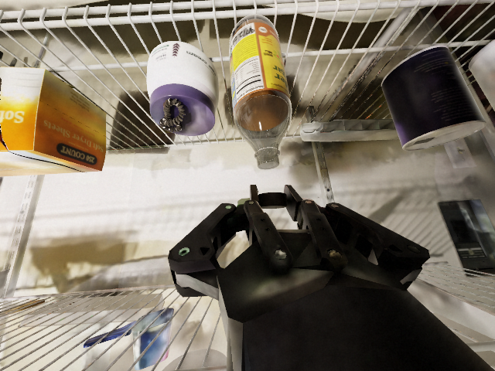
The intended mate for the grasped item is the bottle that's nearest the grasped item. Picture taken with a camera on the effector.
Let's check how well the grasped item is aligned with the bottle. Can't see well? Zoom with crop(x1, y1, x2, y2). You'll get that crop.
crop(210, 130, 310, 230)
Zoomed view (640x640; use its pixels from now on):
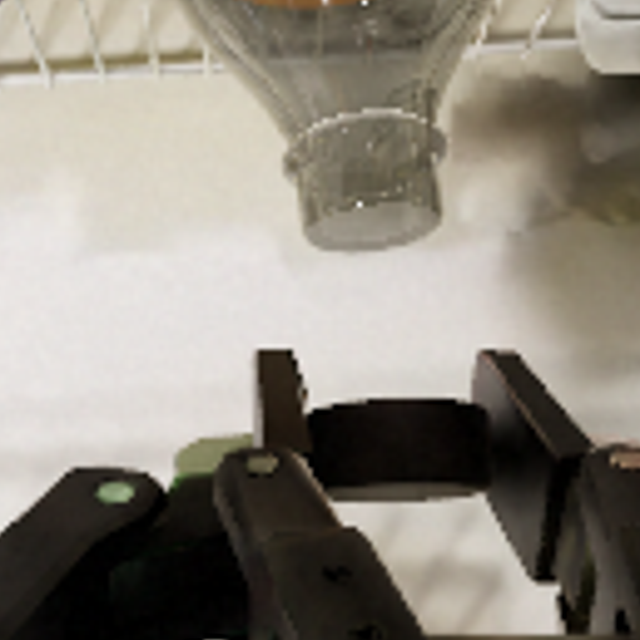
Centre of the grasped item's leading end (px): [393, 415]
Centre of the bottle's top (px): [372, 230]
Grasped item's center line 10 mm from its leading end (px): [396, 477]
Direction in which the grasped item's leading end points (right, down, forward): [-0.01, -0.97, 0.25]
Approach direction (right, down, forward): [-0.07, -0.96, 0.25]
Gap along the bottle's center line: 33.3 mm
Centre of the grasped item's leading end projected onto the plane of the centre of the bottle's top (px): [371, 225]
